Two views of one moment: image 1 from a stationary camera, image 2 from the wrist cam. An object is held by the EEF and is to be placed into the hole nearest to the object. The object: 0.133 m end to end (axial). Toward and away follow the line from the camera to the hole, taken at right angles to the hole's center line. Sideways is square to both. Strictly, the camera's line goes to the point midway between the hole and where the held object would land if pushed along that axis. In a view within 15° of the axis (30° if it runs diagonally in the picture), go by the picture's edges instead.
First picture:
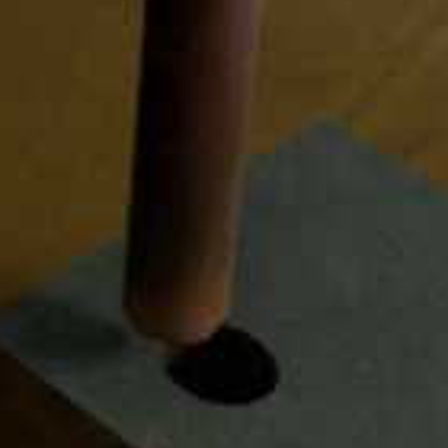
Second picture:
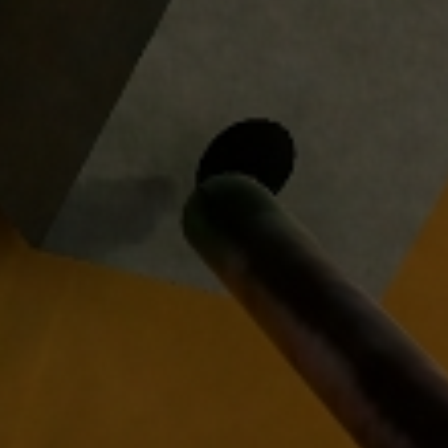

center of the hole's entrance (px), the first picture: (218, 362)
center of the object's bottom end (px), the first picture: (171, 326)
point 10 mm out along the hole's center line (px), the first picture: (242, 276)
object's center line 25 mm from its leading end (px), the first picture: (196, 52)
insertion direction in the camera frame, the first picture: [-0.20, 0.77, 0.61]
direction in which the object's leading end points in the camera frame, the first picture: [-0.09, 0.89, 0.44]
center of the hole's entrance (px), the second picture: (246, 166)
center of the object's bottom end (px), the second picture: (220, 208)
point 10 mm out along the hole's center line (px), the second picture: (295, 217)
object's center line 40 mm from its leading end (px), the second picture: (379, 386)
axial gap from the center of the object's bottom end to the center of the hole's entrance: 4 mm
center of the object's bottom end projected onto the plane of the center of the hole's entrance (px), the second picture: (202, 189)
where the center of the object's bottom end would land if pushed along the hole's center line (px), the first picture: (163, 358)

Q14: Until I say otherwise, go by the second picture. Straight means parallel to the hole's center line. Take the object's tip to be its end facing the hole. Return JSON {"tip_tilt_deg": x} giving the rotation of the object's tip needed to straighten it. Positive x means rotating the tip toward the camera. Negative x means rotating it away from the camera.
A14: {"tip_tilt_deg": 14}

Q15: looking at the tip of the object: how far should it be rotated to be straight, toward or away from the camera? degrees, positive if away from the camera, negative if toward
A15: -14°

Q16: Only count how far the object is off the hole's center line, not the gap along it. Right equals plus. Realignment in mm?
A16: 5 mm
